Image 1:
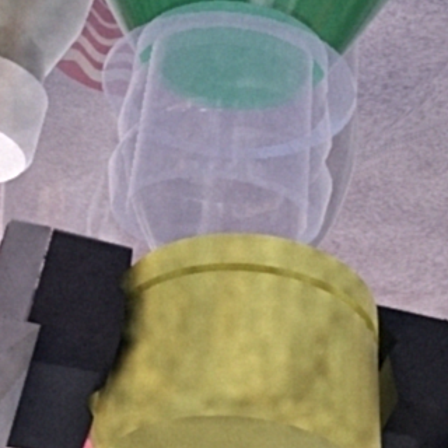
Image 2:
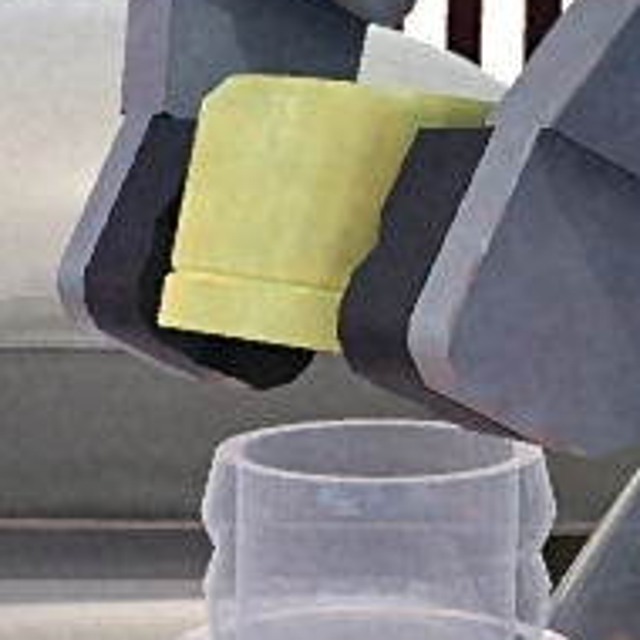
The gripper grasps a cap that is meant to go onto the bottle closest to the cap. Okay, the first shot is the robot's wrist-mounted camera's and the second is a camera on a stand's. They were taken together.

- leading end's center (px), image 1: (245, 314)
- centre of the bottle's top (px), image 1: (216, 218)
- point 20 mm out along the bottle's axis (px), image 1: (198, 393)
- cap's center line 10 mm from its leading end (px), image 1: (239, 394)
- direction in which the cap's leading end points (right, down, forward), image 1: [0.05, -0.64, 0.77]
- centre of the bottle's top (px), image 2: (377, 449)
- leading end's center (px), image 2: (361, 355)
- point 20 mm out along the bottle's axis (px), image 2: (381, 198)
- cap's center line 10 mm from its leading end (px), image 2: (385, 225)
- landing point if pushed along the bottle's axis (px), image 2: (359, 469)
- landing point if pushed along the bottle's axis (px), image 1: (251, 243)
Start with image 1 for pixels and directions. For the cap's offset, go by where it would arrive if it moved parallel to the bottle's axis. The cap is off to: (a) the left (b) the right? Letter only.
b
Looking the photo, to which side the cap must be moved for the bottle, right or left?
Left
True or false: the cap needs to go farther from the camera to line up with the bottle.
False
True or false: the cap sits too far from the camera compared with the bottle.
True
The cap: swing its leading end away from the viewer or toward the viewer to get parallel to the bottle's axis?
toward
